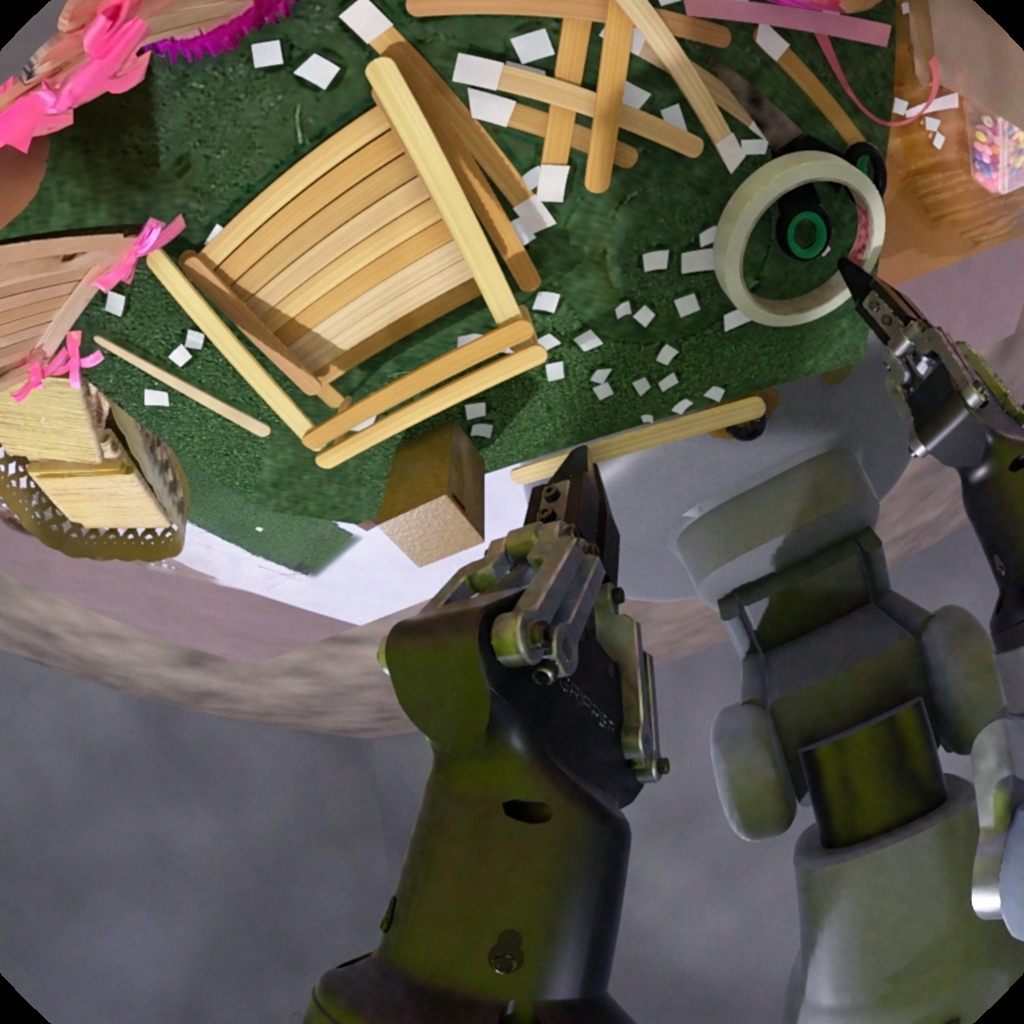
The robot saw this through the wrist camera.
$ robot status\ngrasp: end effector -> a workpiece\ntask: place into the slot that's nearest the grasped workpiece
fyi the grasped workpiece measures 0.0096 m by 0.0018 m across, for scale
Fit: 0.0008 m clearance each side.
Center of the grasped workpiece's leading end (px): [511, 478]
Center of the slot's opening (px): [458, 502]
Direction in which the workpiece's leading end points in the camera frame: [-0.86, 0.23, 0.45]
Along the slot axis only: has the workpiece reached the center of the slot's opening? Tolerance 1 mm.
No
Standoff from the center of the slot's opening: 26.6 mm
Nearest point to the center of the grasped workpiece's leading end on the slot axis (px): [511, 479]
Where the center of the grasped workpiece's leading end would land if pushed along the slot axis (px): [459, 501]
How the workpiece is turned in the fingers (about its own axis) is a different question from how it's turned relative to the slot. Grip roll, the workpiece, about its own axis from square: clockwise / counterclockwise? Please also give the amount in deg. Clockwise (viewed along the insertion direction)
9 degrees counterclockwise
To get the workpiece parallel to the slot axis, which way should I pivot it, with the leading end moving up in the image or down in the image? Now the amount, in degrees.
6 degrees down
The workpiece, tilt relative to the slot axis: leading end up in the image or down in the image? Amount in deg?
6 degrees up
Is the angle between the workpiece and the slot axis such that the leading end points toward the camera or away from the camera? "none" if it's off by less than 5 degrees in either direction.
Away
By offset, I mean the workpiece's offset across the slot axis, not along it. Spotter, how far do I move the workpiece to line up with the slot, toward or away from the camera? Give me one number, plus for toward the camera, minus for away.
+1.9 mm
